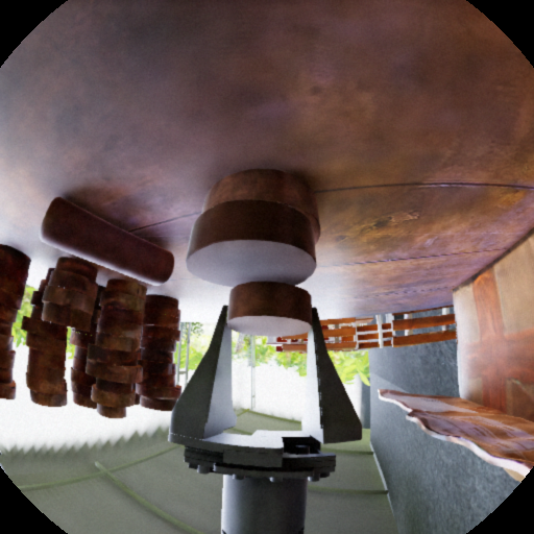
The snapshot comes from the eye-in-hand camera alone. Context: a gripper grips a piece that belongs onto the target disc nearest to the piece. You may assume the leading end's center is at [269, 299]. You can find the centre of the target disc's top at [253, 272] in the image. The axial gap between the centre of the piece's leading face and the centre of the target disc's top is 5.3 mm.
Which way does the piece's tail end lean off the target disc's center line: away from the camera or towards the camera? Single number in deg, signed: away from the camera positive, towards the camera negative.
-6
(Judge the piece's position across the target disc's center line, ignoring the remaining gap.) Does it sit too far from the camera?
Yes.
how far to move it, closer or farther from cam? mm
closer, 34.3 mm
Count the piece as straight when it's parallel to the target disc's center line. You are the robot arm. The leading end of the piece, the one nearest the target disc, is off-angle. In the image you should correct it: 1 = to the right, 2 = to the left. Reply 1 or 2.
2
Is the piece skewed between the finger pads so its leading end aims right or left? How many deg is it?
0 deg
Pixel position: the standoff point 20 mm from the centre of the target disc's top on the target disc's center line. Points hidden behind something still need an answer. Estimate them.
[252, 312]
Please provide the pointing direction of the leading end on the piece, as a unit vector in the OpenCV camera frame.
[0.04, -0.89, 0.46]
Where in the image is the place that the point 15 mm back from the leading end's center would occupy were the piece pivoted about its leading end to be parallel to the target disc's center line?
[269, 323]
